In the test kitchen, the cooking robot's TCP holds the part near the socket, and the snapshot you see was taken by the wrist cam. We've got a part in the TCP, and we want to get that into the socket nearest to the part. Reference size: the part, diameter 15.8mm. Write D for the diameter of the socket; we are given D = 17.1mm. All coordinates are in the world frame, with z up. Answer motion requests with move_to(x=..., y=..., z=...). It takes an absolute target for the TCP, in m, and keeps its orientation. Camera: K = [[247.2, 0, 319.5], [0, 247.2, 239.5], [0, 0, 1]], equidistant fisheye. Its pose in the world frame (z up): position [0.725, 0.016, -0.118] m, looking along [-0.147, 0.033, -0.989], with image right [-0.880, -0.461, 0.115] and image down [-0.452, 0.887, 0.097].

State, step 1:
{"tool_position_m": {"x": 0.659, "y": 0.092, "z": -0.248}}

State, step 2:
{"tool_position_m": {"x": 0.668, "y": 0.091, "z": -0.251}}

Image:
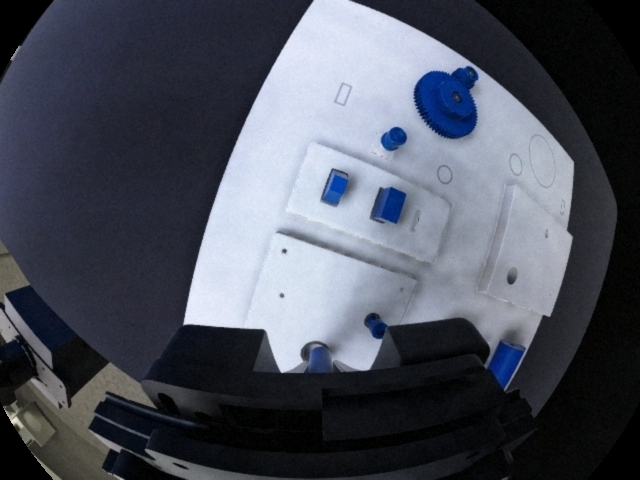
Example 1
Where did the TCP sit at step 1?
{"x": 0.659, "y": 0.092, "z": -0.248}
